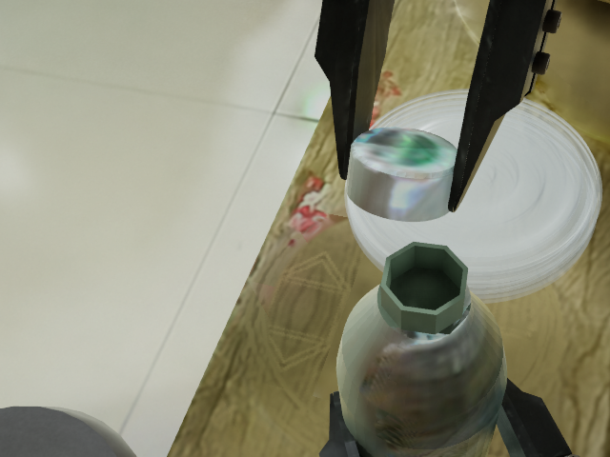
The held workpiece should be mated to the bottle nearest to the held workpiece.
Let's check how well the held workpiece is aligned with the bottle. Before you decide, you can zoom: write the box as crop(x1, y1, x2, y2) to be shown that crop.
crop(310, 90, 610, 390)
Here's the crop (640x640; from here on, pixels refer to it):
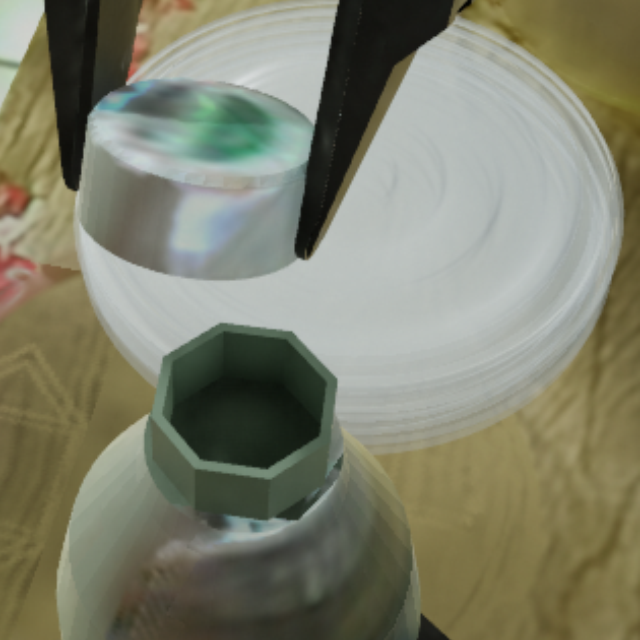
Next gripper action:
Tilt the held workpiece's back end 8 degrees left and 23 degrees closer to the camera, pivoting on its lower end. Move the held workpiece 7.2 mm right and 14.5 mm closer to the camera. Then push it straight on.
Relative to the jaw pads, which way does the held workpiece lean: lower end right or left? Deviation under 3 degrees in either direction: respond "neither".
neither
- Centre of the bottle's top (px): (244, 397)
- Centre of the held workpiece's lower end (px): (191, 224)
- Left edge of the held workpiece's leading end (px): (74, 209)
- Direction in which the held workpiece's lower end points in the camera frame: [-0.08, 0.85, 0.51]
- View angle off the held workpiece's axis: 62 degrees
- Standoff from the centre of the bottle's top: 18.5 mm
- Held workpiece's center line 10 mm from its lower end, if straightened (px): (190, 174)
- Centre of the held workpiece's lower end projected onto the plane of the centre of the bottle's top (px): (191, 309)
